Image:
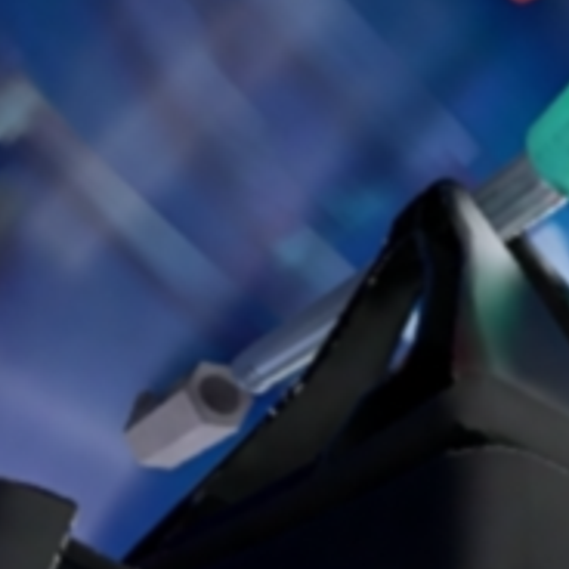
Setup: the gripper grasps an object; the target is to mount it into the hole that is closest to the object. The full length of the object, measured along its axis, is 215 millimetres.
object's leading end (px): [247, 376]
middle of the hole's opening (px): [219, 395]
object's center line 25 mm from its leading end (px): [303, 339]
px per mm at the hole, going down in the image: 3.8
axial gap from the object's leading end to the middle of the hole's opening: 21.3 mm
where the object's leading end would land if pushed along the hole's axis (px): [208, 403]
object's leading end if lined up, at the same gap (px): [259, 366]
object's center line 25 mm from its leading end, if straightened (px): [304, 334]
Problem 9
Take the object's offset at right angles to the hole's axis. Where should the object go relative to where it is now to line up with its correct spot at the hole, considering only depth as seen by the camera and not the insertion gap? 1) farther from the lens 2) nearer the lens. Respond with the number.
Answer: 1
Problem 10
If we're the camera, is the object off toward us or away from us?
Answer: toward us
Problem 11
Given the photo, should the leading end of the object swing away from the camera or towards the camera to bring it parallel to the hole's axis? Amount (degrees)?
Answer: 2 deg towards
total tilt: 3 deg
